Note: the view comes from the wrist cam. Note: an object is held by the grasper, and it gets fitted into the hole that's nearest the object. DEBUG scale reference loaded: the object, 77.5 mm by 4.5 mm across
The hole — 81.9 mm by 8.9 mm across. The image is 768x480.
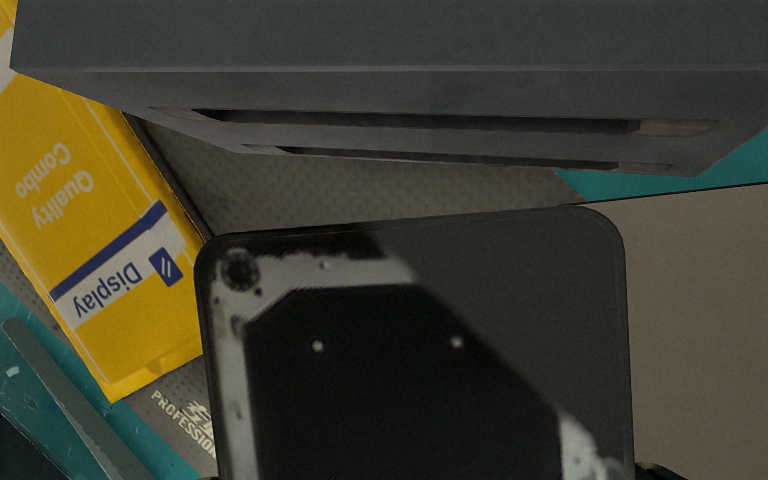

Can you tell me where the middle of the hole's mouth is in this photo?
(392, 120)
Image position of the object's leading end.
(391, 219)
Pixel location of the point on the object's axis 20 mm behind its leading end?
(400, 327)
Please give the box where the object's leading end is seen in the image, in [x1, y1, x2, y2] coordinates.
[216, 203, 595, 233]
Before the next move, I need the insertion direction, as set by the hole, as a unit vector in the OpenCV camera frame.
[0.11, -0.99, 0.02]
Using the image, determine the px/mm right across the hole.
5.5
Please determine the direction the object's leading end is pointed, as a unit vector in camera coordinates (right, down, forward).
[-0.09, -0.99, -0.10]
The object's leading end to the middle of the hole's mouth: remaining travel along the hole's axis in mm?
17.8 mm
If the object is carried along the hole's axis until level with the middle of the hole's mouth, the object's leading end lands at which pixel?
(402, 121)
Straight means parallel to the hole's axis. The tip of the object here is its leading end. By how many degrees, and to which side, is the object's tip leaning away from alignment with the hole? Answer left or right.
11 degrees, left
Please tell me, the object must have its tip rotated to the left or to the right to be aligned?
To the right.
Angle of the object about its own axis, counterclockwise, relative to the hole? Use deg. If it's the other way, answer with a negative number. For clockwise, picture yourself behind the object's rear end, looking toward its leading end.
-9
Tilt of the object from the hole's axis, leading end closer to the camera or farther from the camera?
closer
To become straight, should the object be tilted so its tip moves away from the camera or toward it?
It should be tilted so its tip moves away from the camera.
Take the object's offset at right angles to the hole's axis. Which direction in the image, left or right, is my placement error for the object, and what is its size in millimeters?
Right, 1.7 mm
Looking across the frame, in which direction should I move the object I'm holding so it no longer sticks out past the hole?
To the left.
